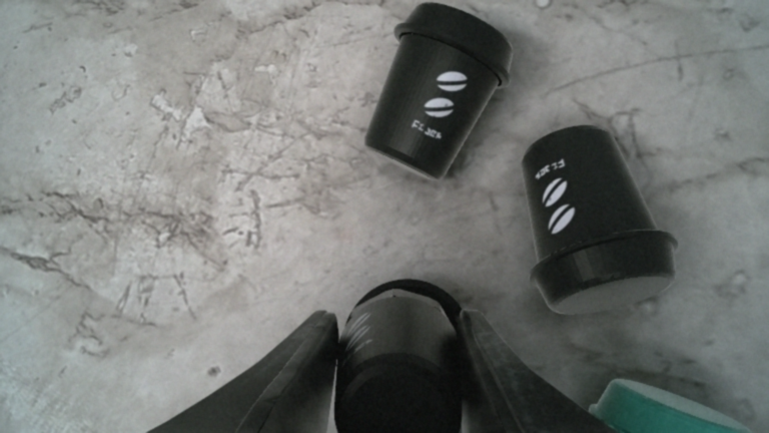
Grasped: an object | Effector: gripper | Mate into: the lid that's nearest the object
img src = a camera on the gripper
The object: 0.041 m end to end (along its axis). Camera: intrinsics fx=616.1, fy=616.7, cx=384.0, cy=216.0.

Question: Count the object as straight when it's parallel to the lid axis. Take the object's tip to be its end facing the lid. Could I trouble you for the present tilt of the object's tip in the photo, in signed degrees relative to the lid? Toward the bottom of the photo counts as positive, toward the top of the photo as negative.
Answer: -22.6°
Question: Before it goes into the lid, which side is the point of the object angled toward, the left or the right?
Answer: It's angled toward the left.
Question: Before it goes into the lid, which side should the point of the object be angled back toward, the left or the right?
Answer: It should be angled back toward the right.
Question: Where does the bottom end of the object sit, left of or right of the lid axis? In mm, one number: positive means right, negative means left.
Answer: -0.6
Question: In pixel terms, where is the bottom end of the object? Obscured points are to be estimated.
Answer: (399, 344)
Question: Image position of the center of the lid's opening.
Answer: (406, 345)
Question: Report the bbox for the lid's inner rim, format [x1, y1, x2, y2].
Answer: [348, 286, 465, 407]
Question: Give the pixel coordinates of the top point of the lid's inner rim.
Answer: (405, 285)
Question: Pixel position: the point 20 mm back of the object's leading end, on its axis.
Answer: (398, 375)
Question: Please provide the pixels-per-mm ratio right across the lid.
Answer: 3.6
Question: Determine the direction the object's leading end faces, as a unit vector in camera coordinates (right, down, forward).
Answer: [0.03, -0.15, 0.99]
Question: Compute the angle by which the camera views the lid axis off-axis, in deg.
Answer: 9.7
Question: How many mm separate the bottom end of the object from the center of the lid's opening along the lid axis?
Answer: Hard to tell when looking along the axis: probably 0 to 16 mm. A look from the side would settle it.
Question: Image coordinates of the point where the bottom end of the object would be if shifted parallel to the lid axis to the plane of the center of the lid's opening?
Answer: (404, 345)
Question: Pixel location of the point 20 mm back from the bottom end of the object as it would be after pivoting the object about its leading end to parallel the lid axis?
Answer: (384, 341)
